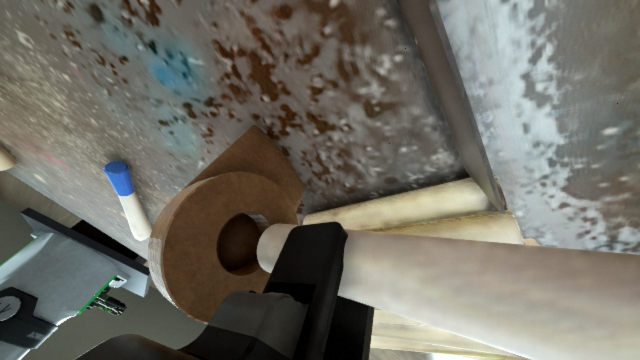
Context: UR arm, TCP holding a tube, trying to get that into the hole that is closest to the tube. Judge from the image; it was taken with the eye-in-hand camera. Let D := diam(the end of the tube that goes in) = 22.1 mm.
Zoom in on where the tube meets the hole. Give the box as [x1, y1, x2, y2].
[220, 30, 550, 360]
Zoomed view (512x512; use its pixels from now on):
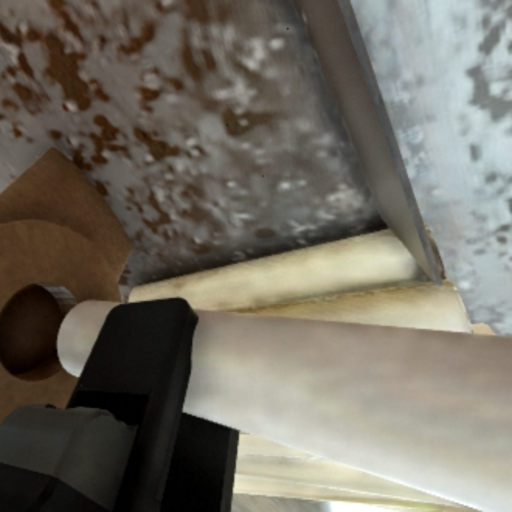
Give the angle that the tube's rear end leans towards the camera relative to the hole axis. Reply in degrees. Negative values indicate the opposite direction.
-2
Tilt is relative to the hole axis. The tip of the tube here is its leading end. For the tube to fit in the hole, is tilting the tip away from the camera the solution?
Yes
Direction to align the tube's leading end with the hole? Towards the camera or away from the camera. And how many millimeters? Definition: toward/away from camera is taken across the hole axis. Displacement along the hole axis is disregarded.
towards, 13 mm
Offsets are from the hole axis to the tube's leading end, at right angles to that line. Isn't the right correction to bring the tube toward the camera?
Yes
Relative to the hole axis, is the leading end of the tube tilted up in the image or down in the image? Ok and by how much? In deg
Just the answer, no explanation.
up, 2 deg
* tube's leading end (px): x=87, y=337
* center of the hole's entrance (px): x=43, y=329
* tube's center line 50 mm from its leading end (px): x=240, y=368
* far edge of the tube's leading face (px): x=114, y=340
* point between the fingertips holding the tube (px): x=179, y=340
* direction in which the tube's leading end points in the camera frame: [-0.76, 0.07, 0.65]
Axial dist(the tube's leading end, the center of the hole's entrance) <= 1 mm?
no
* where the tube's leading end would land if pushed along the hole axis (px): x=79, y=336
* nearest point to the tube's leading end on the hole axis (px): x=51, y=330
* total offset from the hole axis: 13 mm
